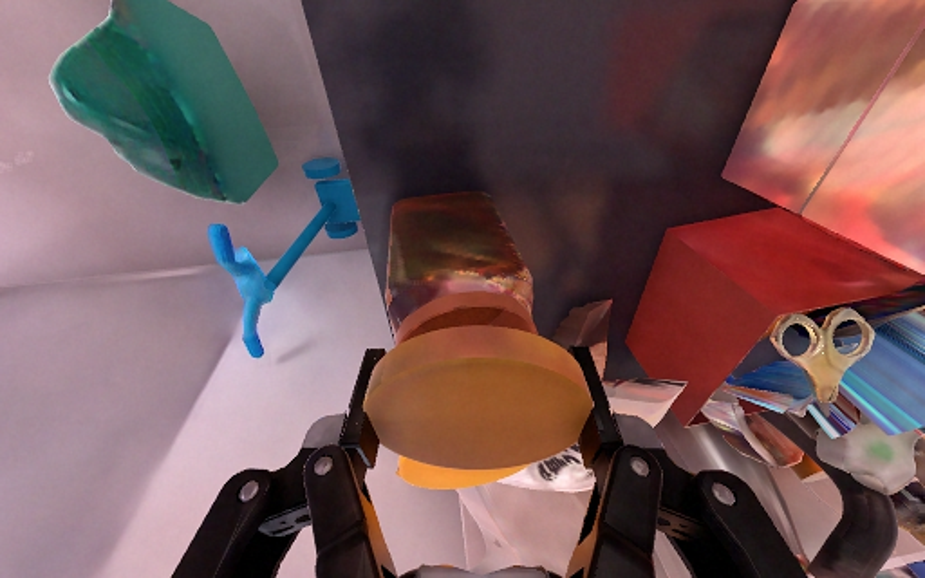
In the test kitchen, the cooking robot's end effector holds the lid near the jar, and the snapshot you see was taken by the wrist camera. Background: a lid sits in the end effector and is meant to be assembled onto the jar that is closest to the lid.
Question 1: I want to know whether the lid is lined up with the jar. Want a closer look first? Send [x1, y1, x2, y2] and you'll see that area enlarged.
[250, 130, 650, 530]
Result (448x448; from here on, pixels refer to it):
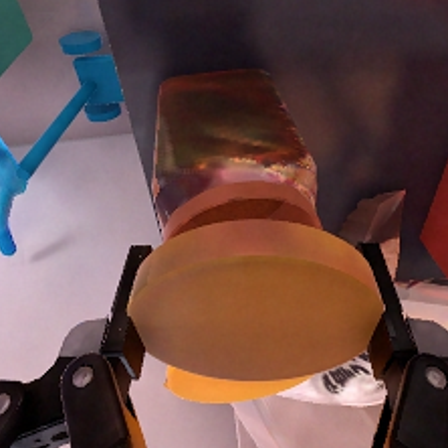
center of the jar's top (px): [245, 254]
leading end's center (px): [253, 300]
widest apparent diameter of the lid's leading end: 240 px
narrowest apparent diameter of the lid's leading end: 132 px
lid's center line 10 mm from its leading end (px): [254, 329]
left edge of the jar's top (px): [165, 270]
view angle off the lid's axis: 60 degrees
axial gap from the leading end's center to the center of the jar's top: 35.0 mm
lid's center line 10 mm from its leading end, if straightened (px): [259, 329]
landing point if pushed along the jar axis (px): [238, 222]

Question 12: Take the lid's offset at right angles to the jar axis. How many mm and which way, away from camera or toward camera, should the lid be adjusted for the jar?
22.6 mm away from the camera.

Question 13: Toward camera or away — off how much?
22.6 mm toward the camera.

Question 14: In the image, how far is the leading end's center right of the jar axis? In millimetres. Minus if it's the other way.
-0.2

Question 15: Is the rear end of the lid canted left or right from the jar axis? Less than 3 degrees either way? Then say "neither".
left

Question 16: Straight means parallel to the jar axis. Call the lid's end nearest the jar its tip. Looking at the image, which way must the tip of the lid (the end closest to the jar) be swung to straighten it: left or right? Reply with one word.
left

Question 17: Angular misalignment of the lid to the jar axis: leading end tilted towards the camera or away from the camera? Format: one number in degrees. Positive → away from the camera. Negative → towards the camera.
2
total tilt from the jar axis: 9 degrees
